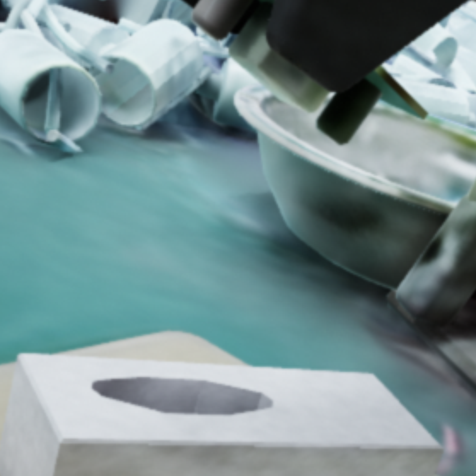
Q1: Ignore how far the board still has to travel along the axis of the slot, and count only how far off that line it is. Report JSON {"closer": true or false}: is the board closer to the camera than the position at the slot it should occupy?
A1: {"closer": true}

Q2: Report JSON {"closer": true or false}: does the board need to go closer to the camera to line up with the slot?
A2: {"closer": false}

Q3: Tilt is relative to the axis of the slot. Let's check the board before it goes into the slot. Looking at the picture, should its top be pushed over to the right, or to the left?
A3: Left

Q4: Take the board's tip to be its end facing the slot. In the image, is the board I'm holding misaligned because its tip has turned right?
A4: No

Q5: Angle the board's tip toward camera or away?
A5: away
